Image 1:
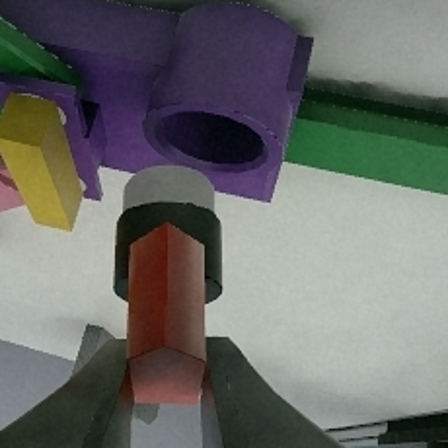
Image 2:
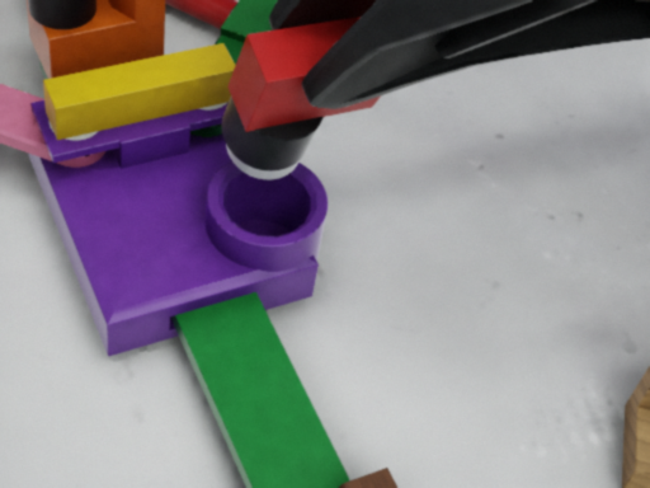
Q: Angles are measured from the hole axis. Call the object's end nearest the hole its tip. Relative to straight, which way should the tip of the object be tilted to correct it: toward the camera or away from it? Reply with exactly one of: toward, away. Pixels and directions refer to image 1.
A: toward
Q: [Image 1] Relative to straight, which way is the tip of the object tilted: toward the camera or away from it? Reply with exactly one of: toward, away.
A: away
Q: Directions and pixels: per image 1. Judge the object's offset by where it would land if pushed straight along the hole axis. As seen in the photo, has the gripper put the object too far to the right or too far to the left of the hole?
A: It has put it too far to the left.
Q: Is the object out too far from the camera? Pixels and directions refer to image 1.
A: Yes
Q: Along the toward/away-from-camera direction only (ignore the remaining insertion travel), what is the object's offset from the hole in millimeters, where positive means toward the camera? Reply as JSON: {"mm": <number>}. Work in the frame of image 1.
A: {"mm": -1}
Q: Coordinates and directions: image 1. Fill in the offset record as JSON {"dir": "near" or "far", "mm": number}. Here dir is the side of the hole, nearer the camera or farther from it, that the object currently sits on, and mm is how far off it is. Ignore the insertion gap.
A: {"dir": "far", "mm": 1}
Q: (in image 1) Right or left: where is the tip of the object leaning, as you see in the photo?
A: left
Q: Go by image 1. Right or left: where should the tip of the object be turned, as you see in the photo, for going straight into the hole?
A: right
